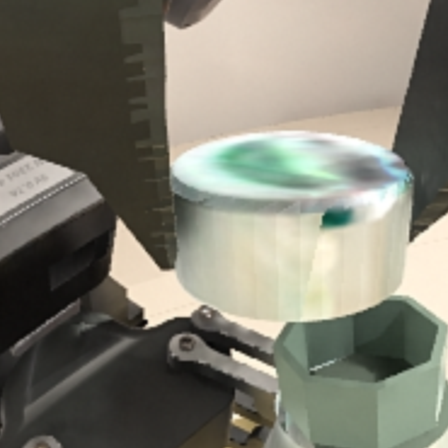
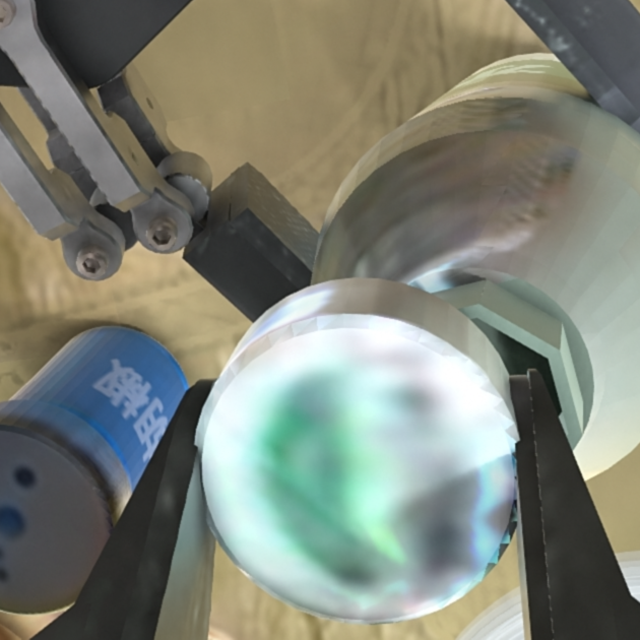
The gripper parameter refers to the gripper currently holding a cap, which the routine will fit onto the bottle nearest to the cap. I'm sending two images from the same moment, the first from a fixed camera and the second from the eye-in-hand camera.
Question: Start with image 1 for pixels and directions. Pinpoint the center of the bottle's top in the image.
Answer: (361, 334)

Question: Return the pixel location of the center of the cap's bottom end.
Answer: (289, 263)

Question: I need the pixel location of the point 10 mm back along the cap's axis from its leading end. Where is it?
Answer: (290, 193)

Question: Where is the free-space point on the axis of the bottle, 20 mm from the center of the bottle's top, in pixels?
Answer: (356, 201)

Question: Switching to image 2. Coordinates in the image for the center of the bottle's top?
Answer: (463, 416)

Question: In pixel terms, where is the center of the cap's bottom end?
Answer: (367, 421)

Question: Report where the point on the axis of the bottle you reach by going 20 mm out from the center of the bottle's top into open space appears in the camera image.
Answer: (443, 489)

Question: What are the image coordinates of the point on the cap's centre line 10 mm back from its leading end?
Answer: (360, 461)

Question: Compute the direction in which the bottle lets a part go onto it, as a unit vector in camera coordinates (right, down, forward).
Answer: [0.23, -0.27, 0.94]

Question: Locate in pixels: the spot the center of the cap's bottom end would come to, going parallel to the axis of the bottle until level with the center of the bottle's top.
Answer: (383, 386)

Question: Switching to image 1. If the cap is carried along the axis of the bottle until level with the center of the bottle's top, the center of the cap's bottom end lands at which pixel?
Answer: (297, 333)

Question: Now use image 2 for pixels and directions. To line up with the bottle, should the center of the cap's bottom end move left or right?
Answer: Right

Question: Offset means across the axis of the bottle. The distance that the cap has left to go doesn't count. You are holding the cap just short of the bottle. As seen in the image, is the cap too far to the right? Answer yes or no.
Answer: No

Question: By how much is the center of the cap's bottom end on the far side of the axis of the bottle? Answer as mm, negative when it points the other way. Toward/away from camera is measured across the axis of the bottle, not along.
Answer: -0.1

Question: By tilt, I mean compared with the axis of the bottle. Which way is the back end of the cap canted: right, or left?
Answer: It's canted right.

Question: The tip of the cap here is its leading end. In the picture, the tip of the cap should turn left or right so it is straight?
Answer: right

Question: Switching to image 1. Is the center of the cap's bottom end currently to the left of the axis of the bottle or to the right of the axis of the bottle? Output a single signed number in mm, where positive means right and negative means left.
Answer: -9.0

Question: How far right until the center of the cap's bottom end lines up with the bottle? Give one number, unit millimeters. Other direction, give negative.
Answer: +9.0
